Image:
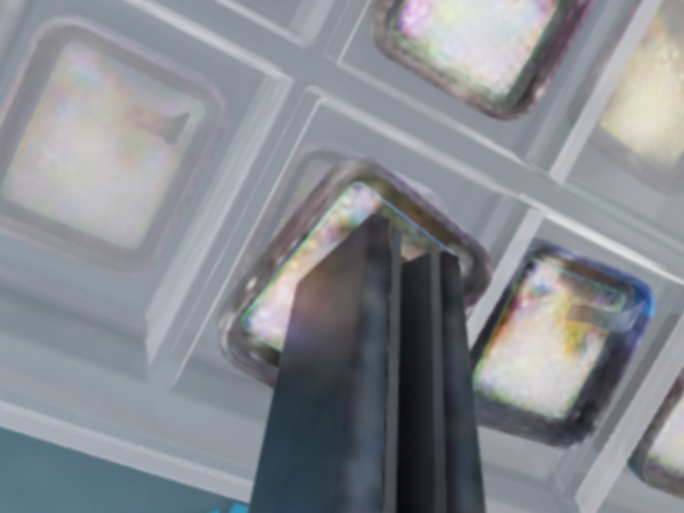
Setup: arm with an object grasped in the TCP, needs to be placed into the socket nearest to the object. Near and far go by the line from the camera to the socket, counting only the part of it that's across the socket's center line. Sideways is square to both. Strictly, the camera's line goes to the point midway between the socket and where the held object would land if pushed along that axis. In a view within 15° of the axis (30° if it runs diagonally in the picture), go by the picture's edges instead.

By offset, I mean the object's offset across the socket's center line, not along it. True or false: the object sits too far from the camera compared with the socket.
False
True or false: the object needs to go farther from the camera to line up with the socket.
True
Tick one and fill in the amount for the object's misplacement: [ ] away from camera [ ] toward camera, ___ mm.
Toward camera, 3.0 mm
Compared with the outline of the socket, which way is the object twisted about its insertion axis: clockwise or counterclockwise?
It's twisted clockwise.
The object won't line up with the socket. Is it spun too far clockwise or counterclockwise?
It's spun 11° too far clockwise.
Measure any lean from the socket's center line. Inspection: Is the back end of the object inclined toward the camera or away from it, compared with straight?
The back end is inclined 6° away from the camera.
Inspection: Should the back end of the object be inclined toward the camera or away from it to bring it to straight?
The back end should be inclined 6° toward the camera.
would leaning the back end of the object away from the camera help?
no
